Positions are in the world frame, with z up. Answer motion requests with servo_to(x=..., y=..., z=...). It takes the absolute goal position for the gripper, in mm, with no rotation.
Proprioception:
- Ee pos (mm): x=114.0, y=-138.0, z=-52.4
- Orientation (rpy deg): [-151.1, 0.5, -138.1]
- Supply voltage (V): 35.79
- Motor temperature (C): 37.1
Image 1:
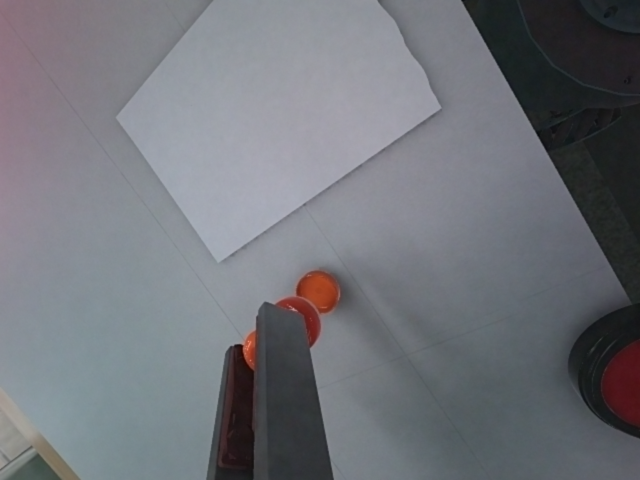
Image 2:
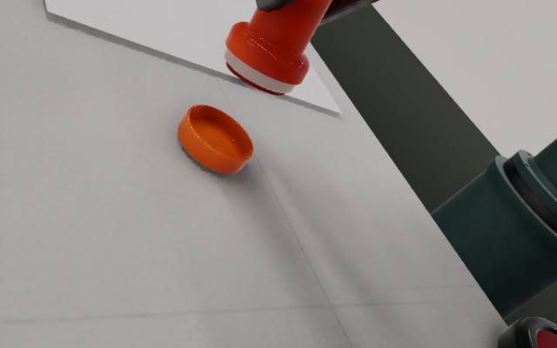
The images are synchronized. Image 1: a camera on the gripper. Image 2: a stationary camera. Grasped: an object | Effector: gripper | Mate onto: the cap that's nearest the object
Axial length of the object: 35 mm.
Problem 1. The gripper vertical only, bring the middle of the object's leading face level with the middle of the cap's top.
servo_to(x=114.0, y=-138.0, z=-75.0)
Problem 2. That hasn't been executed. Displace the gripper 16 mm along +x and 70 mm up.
servo_to(x=130.0, y=-138.0, z=17.6)
